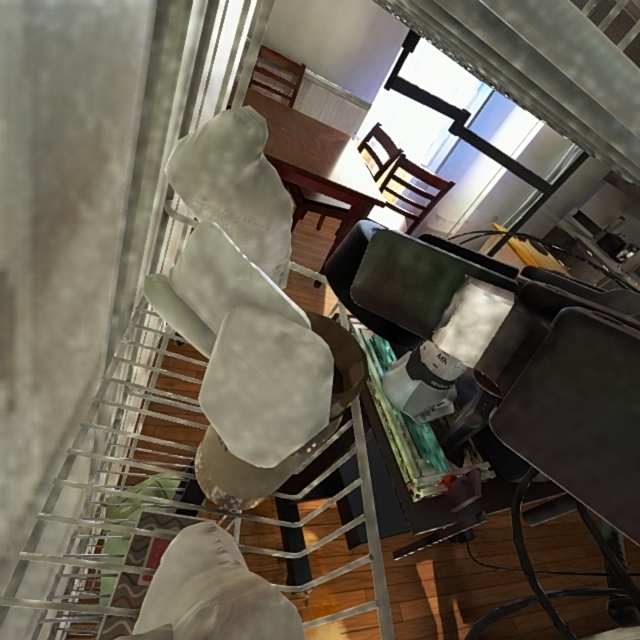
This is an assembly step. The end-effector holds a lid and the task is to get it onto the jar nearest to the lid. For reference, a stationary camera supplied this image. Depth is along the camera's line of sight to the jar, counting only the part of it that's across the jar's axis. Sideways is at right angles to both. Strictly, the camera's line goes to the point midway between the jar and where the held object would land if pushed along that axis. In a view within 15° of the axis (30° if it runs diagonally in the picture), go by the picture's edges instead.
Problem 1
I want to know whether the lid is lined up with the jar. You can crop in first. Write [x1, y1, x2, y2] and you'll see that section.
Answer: [180, 240, 460, 520]
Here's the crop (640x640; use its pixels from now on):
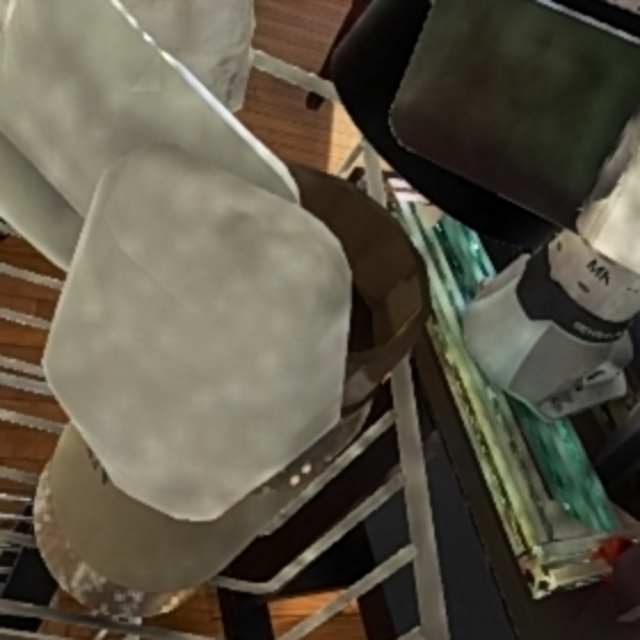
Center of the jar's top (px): (326, 254)
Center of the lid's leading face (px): (444, 139)
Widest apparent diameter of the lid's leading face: 284 px
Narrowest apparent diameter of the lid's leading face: 102 px
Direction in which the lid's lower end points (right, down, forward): [-0.57, 0.67, 0.47]
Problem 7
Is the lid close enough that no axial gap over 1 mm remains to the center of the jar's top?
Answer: No
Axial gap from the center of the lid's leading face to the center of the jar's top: 20 mm
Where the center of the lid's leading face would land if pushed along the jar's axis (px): (382, 219)
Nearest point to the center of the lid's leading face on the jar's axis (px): (389, 169)
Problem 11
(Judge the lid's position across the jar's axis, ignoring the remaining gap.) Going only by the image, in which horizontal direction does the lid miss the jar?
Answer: Rightward
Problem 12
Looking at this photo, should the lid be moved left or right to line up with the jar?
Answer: It should be moved left.
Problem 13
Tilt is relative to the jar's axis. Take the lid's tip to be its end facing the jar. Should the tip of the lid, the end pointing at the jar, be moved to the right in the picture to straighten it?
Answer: Yes
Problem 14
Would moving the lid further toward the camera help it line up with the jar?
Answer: Yes
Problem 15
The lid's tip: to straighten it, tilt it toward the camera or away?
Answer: Away, by 10°.
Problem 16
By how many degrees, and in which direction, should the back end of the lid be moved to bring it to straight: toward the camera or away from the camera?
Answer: 10°, toward the camera
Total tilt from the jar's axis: 11°
